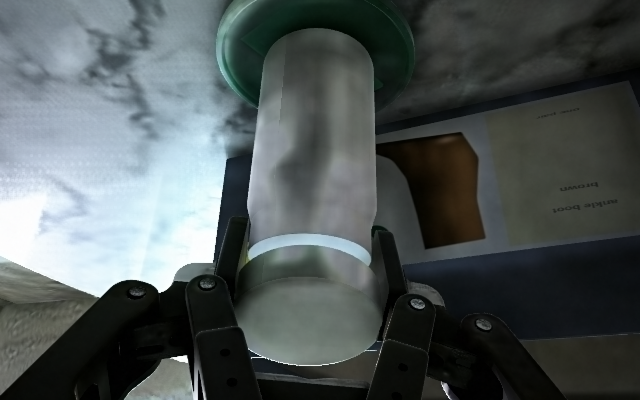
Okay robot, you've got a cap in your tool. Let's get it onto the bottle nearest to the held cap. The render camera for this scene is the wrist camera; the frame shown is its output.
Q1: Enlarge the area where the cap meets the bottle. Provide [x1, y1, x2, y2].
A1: [220, 160, 460, 400]
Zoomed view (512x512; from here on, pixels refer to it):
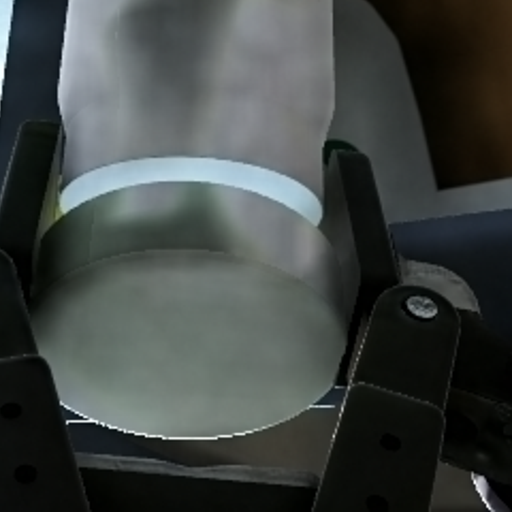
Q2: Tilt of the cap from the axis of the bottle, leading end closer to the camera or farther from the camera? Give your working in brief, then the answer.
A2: If it were straight, the cap would be seen about 72° from end-on
It's seen about 53° from end-on
Its tail end leans 72 - 53 = 19° closer to the camera, so its leading end points farther from the camera
Final answer: Farther
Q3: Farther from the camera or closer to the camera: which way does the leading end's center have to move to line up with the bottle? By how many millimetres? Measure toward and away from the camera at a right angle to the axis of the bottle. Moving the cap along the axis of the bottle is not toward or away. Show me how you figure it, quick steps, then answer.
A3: Leading end at (186, 285), bottle at (191, 212)
Gap along the axis ≈ 12.4 mm
Pushed straight on, it lands at (189, 213)
Its miss has a component of 0.5 px farther from the camera
Scale that way ≈ 2.3 px/mm
Offset = 0.5 / 2.3 = 0.2 mm
Final answer: Closer, 0.2 mm
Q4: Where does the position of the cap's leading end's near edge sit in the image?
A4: (190, 179)
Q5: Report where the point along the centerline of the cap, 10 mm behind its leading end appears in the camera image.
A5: (184, 338)
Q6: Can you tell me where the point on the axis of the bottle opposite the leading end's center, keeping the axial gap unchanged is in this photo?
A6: (187, 285)
